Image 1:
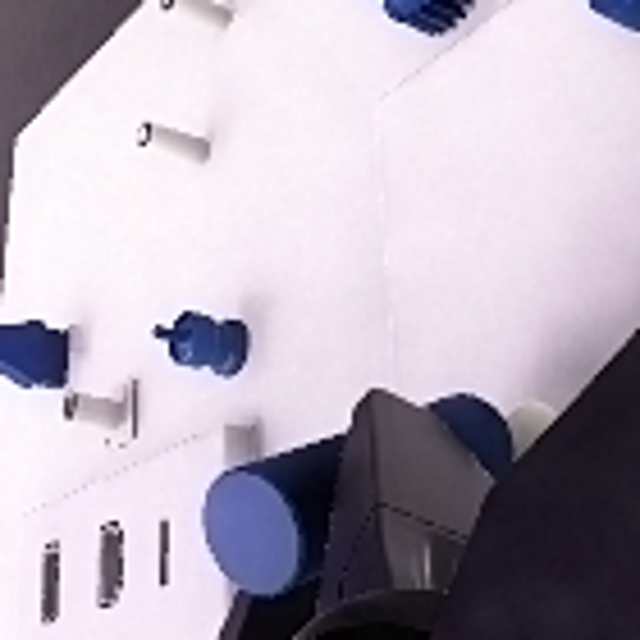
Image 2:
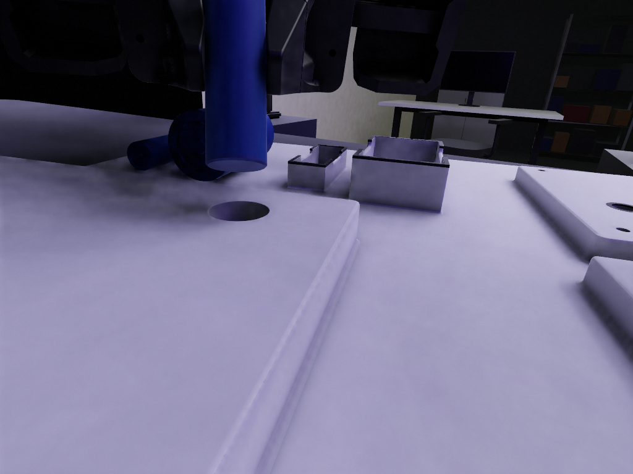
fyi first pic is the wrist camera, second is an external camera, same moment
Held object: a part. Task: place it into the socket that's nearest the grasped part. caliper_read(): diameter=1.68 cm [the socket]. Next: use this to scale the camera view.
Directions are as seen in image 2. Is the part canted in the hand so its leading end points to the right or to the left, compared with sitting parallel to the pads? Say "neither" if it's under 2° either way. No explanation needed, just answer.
neither
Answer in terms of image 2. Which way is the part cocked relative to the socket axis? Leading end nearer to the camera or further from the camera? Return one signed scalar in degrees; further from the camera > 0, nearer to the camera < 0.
-24.9
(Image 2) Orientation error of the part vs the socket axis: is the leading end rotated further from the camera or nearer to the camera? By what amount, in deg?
Nearer, 24.9°
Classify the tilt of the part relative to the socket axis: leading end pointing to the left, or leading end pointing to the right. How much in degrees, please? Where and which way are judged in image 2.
Left, 1.4°
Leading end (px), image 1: (468, 445)
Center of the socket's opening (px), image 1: (527, 455)
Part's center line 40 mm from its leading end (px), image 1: (298, 514)
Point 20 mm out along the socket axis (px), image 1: (430, 441)
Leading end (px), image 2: (236, 166)
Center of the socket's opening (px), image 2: (239, 210)
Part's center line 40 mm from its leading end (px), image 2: (235, 19)
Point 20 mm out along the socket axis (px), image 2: (236, 137)
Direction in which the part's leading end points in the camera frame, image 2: [0.01, 1.00, -0.02]
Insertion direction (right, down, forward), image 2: [-0.05, 0.92, 0.40]
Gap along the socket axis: 0.012 m
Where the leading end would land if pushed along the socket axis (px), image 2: (238, 210)
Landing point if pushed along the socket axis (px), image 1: (527, 453)
